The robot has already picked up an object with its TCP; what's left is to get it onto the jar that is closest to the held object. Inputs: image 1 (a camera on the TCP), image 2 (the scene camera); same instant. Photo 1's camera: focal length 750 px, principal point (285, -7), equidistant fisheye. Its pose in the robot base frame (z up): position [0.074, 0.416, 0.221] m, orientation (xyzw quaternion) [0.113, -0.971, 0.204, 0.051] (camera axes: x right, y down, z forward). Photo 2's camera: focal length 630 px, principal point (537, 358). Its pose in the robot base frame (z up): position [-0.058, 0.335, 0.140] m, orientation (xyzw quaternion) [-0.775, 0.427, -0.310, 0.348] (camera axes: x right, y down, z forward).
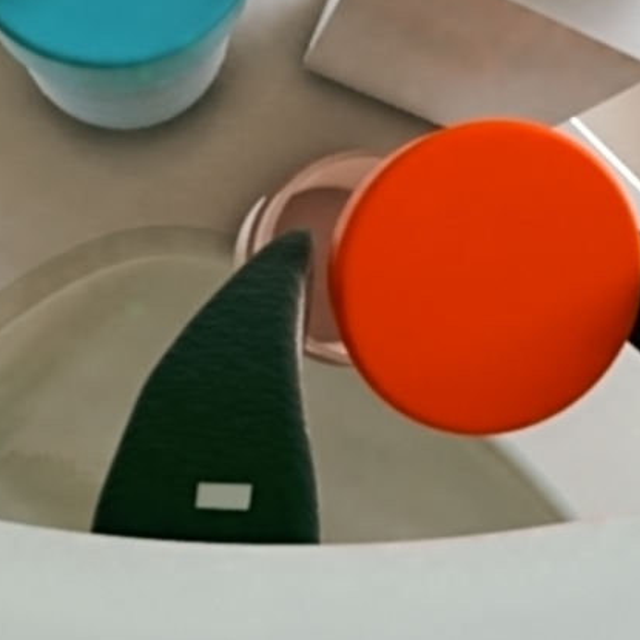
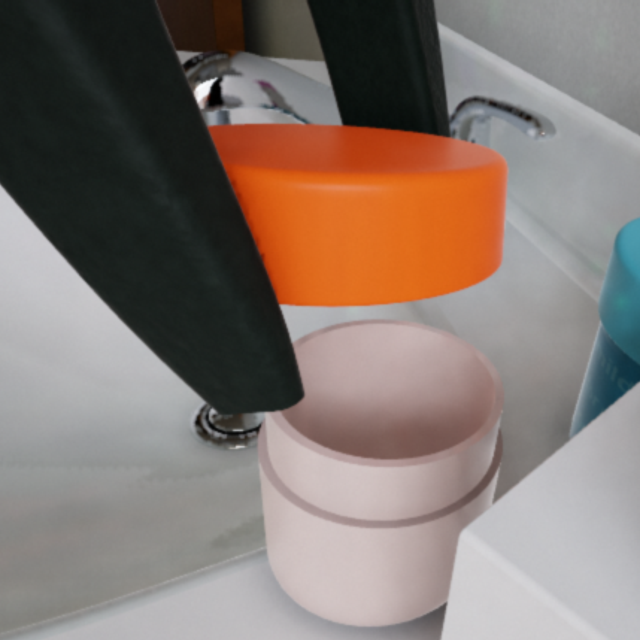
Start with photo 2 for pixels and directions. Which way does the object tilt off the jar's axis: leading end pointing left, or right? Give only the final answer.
right

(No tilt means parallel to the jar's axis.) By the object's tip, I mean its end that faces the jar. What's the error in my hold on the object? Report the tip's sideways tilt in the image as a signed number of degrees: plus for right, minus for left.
4°

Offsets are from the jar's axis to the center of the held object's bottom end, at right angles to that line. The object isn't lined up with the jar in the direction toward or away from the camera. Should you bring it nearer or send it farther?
Farther

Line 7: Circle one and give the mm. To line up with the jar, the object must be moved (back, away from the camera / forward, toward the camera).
Back, away from the camera, 7 mm

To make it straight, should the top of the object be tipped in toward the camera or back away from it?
It should be tipped 11 degrees in toward the camera.

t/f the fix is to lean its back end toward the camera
true
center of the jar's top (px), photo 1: (370, 256)
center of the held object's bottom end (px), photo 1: (473, 271)
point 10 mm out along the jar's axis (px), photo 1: (382, 253)
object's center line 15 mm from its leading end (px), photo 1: (495, 280)
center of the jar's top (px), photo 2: (389, 382)
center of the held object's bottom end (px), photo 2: (343, 250)
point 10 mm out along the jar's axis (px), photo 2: (392, 345)
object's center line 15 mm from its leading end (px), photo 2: (339, 160)
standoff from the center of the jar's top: 35 mm
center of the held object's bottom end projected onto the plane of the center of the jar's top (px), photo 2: (342, 403)
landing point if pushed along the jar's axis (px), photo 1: (416, 277)

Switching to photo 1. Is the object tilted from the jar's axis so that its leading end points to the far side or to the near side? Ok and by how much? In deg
far side, 9°

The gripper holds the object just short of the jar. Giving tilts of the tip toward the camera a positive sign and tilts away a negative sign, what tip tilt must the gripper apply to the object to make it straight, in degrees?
+9°
